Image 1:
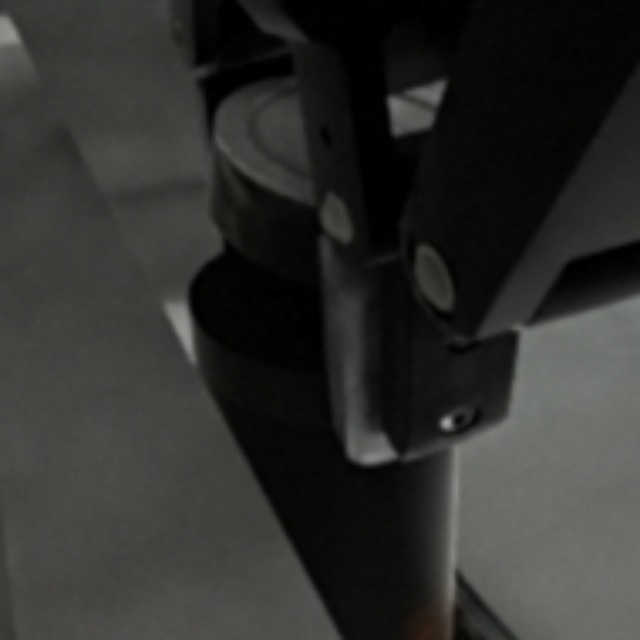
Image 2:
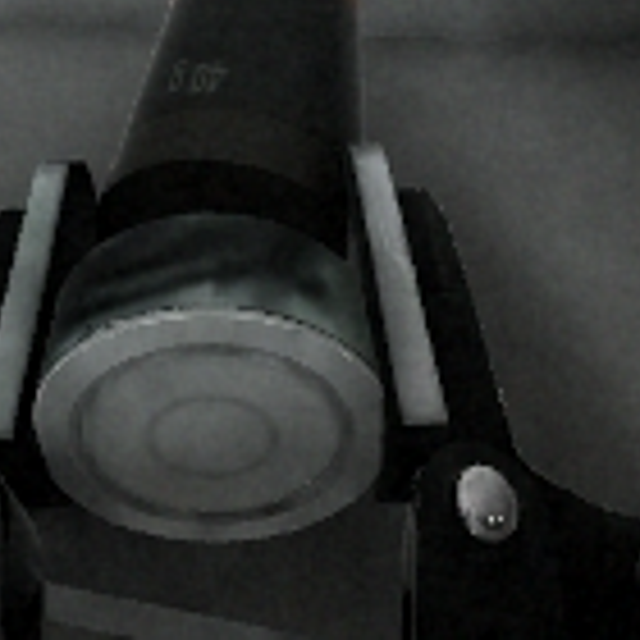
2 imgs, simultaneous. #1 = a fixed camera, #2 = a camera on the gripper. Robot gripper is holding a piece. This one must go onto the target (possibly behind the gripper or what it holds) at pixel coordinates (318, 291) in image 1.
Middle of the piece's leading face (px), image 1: (344, 208)
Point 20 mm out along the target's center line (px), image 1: (313, 172)
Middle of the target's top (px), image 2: (226, 254)
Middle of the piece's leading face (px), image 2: (212, 330)
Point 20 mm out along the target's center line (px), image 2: (200, 402)
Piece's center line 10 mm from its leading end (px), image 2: (211, 412)
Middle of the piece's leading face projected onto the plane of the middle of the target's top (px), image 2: (228, 236)
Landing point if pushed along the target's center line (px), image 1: (347, 287)

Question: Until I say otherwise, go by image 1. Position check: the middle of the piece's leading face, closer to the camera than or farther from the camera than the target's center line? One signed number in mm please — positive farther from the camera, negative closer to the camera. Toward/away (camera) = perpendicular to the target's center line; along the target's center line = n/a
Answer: 1

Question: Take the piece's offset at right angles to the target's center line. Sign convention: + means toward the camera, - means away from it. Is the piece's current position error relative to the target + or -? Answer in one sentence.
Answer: The error is -.

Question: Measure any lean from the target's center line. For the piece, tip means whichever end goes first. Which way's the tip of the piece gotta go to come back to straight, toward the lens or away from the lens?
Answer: Toward

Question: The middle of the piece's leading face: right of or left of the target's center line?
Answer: Right

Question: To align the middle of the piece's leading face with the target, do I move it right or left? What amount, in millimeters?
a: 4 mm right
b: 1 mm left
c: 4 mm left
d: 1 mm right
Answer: c

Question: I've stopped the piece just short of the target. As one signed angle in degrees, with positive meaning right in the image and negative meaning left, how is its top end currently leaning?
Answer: 10°

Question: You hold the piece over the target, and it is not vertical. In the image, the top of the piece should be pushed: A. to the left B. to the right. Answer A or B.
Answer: A
